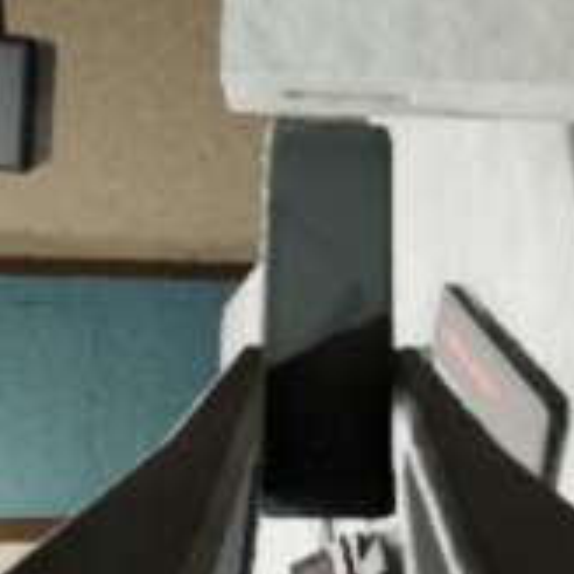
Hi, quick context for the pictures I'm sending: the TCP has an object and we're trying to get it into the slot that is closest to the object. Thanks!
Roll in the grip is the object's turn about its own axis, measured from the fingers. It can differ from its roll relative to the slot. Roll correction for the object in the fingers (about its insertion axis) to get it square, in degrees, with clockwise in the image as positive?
-6°
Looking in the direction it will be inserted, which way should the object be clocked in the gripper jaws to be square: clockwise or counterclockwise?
Counterclockwise
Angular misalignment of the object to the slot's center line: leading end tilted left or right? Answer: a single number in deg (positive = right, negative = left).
0
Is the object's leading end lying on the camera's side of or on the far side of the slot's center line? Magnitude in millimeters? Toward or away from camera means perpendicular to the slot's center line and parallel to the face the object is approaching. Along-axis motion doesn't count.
Unclear from this view: probably between 0 mm and 11 mm to the far side. A closer look or another angle would help.
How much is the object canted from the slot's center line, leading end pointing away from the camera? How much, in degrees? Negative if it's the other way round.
11
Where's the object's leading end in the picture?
x=329, y=123
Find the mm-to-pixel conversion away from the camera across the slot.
1.4
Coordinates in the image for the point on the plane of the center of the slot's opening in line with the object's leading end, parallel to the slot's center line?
x=329, y=100
